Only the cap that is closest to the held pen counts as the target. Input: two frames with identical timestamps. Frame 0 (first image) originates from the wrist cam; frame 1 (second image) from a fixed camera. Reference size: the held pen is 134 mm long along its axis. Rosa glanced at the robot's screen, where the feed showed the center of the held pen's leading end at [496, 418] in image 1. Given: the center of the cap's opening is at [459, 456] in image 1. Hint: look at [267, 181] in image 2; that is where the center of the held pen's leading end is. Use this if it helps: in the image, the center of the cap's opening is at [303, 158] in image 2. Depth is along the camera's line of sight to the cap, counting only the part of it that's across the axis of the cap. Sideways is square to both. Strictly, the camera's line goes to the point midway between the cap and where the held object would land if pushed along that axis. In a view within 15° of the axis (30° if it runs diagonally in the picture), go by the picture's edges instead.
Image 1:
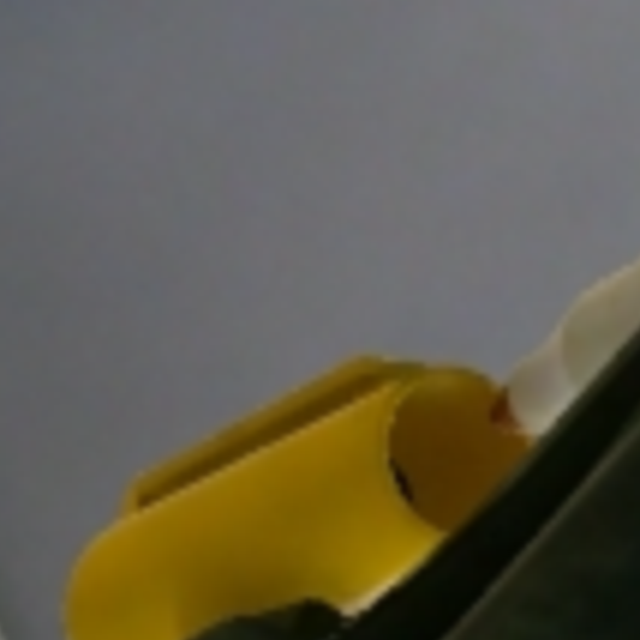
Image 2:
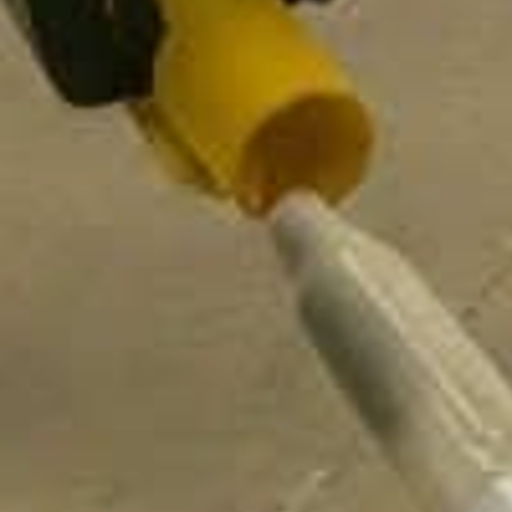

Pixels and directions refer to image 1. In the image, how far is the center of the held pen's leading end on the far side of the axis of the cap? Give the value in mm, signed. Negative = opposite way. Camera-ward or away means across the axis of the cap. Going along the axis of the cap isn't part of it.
2.9

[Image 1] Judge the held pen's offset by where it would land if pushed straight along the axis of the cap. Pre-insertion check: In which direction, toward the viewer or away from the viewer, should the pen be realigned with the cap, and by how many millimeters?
Toward the viewer, 2.9 mm

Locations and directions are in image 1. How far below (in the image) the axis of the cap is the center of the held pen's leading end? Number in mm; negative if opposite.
-1.0
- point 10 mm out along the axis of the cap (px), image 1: [552, 409]
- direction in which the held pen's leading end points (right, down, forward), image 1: [-0.58, 0.34, 0.74]
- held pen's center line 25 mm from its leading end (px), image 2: [441, 418]
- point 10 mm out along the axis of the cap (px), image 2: [368, 243]
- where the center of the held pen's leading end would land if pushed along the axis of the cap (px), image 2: [262, 174]
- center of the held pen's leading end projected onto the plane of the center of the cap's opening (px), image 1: [488, 422]
